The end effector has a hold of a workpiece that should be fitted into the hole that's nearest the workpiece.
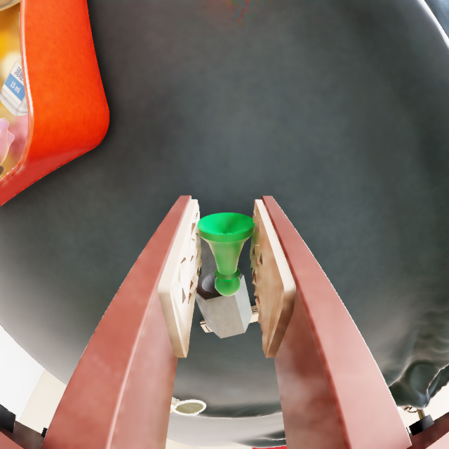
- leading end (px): (227, 292)
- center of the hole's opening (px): (217, 281)
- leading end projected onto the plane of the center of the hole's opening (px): (227, 292)

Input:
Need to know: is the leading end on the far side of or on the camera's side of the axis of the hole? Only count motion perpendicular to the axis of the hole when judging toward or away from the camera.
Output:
camera's side

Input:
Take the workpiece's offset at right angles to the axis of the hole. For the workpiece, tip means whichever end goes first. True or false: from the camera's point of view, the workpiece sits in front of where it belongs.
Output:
True

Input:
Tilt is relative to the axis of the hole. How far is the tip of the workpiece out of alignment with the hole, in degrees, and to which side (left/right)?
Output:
11.0 degrees, left

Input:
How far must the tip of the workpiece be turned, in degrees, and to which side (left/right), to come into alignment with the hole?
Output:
11.0 degrees, right
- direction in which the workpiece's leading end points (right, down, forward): [0.03, 0.92, 0.39]
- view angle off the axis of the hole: 52.9°
